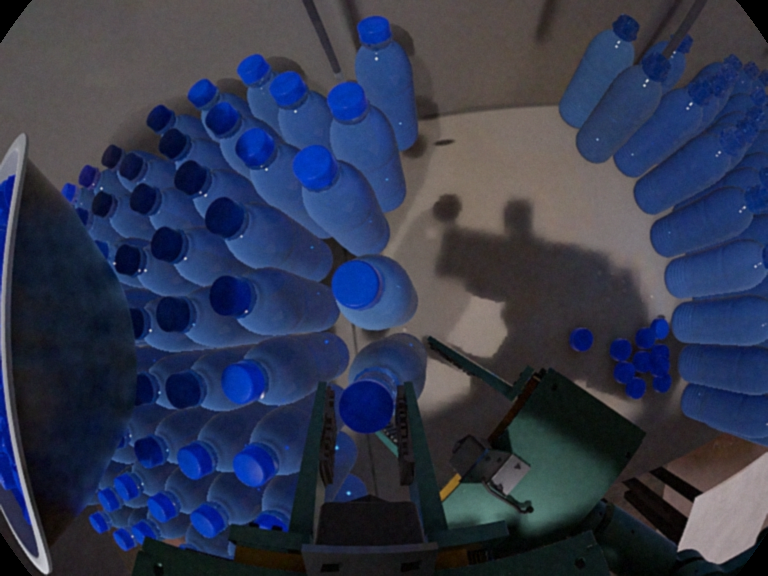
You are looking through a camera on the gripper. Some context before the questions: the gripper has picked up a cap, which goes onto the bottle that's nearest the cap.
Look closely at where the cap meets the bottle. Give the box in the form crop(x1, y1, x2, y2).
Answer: crop(310, 340, 410, 440)
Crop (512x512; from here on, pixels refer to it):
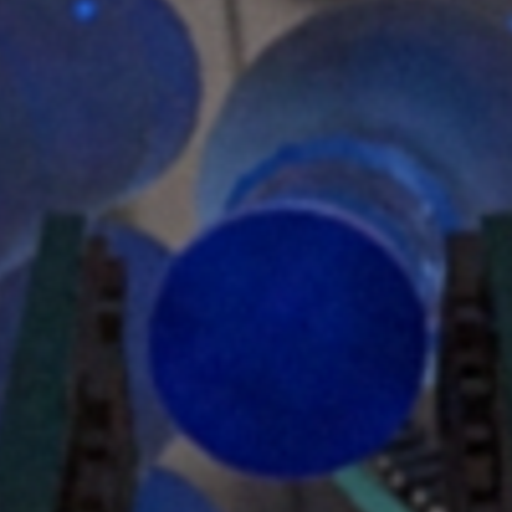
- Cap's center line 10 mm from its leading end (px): (288,343)
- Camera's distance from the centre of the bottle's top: 18.0 cm
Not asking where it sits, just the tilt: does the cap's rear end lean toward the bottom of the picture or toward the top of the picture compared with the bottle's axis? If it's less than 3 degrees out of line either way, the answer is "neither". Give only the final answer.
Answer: Up
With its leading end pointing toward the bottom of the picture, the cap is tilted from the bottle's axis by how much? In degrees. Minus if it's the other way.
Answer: 9
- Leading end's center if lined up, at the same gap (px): (305,307)
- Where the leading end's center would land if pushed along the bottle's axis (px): (299,317)
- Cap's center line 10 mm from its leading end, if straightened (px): (268,357)
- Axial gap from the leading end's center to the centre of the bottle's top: 6.3 mm
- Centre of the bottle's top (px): (316,293)
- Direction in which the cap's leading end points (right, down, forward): [-0.06, 0.25, 0.97]
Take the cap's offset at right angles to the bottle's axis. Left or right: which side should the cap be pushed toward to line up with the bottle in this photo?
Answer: right
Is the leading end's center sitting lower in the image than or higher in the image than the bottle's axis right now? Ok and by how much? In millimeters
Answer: 2.8 mm lower
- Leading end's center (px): (288,331)
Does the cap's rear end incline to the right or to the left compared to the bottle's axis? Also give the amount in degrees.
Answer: 11 degrees right
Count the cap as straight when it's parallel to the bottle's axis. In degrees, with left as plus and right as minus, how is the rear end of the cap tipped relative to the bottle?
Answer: -11°
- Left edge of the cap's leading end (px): (152,326)
